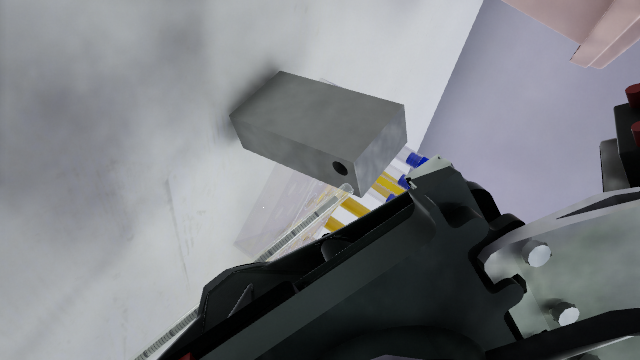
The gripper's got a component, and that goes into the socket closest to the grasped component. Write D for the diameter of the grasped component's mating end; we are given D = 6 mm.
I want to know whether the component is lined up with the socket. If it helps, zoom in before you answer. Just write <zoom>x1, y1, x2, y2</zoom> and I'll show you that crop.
<zoom>290, 120, 400, 230</zoom>
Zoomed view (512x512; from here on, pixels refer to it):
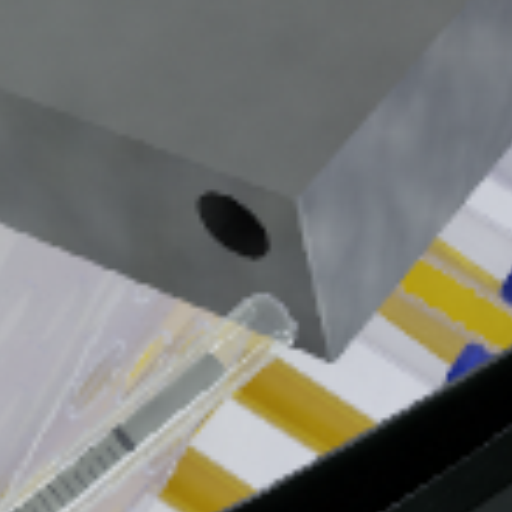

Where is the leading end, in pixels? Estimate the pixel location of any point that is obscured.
(283, 309)

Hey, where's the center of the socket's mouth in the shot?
(232, 225)

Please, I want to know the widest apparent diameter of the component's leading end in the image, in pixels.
60

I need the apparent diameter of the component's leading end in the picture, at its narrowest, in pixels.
11

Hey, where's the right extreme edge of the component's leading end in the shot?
(303, 333)

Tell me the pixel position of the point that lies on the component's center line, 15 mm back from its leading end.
(160, 410)

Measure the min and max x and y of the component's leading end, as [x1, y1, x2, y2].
[264, 286, 303, 333]

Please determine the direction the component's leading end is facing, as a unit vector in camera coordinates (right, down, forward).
[0.77, -0.62, 0.14]

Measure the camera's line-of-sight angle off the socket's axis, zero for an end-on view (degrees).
60.0

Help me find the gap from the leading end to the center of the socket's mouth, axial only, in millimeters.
3

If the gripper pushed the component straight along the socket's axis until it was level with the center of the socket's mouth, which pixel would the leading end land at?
(300, 289)

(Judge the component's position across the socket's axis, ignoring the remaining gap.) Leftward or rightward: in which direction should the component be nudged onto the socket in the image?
Leftward

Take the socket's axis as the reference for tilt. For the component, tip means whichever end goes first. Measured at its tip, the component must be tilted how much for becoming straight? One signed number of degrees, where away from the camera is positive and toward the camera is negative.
+18.8°
